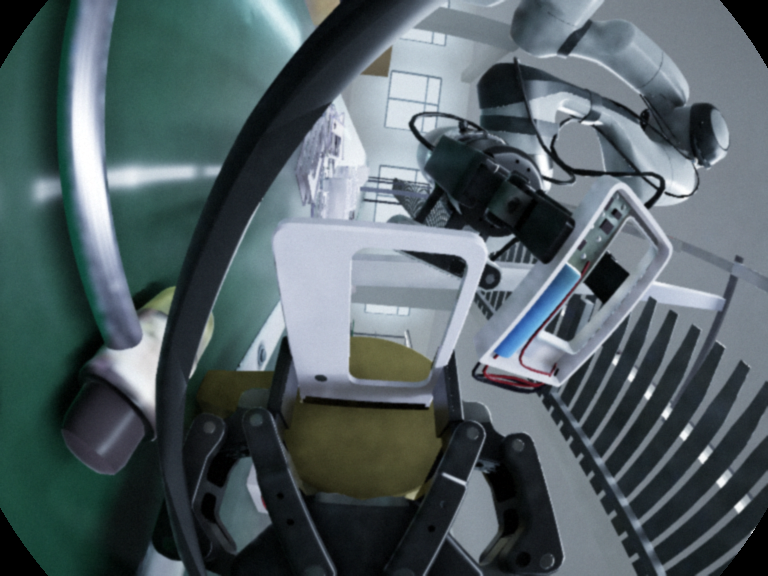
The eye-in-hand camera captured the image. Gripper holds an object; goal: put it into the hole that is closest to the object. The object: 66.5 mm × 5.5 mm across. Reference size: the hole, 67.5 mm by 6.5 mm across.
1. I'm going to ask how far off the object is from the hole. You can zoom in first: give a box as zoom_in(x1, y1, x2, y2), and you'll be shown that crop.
zoom_in(230, 180, 510, 460)
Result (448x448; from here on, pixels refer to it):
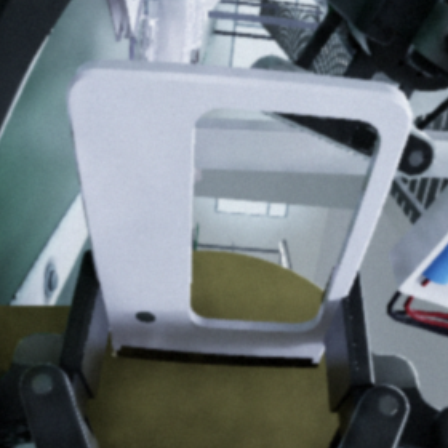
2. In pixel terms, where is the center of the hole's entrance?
[216, 357]
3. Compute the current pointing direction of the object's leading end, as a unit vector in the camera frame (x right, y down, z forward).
[-0.09, 0.77, 0.64]
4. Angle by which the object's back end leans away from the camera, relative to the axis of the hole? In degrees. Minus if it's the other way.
-7
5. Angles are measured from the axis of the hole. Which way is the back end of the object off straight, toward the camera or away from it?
Toward the camera, by 7°.
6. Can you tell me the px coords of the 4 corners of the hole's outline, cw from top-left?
[115, 340], [316, 352], [318, 367], [112, 356]
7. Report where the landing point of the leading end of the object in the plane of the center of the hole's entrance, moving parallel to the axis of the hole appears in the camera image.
[216, 357]
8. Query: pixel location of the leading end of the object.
[216, 352]
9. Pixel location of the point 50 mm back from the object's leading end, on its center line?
[226, 252]
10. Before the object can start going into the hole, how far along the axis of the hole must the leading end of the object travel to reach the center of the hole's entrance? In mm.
3.1 mm
